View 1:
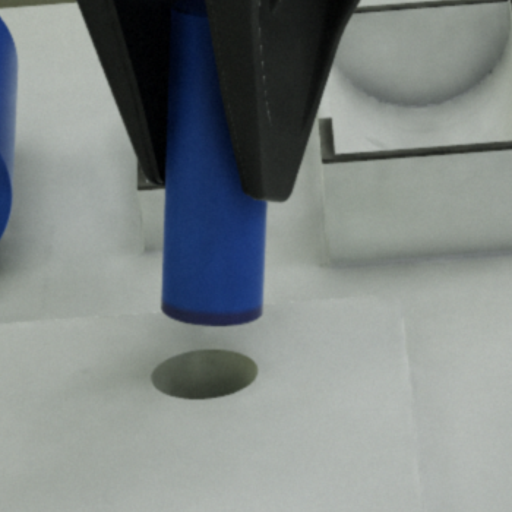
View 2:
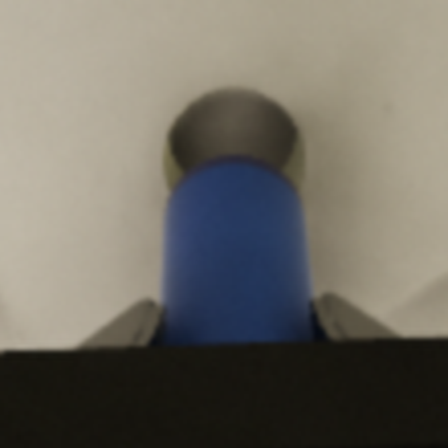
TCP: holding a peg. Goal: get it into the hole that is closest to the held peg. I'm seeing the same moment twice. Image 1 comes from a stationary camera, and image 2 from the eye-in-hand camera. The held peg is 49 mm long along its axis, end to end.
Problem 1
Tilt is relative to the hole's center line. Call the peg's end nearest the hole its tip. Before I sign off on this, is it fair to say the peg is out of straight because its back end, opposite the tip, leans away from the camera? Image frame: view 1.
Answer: Yes

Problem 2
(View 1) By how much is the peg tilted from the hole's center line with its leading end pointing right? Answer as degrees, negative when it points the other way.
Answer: -7

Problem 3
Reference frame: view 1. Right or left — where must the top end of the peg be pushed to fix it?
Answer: It must be pushed to the left.

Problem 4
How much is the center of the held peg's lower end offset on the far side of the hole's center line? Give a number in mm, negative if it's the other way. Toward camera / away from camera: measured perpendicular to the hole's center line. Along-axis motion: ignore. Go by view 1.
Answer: 3

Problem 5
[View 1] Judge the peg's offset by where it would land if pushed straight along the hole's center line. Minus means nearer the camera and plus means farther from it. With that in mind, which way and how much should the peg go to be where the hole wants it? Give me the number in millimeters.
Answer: -3 mm

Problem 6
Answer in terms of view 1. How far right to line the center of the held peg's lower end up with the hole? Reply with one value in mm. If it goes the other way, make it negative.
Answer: -2

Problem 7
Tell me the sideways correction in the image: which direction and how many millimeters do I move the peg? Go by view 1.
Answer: Left, 2 mm
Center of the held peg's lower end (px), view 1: x=211, y=313
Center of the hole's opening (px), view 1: x=204, y=373
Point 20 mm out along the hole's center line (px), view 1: x=194, y=260
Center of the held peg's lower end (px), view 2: x=234, y=218
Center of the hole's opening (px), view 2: x=234, y=160
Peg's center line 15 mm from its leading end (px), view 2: x=236, y=304
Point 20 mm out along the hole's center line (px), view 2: x=238, y=221
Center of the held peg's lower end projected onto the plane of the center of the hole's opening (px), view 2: x=232, y=191
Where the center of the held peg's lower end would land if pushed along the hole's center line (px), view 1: x=216, y=364

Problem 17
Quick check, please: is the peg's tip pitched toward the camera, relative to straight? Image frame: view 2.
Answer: Yes

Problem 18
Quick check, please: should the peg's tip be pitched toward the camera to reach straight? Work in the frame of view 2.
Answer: No
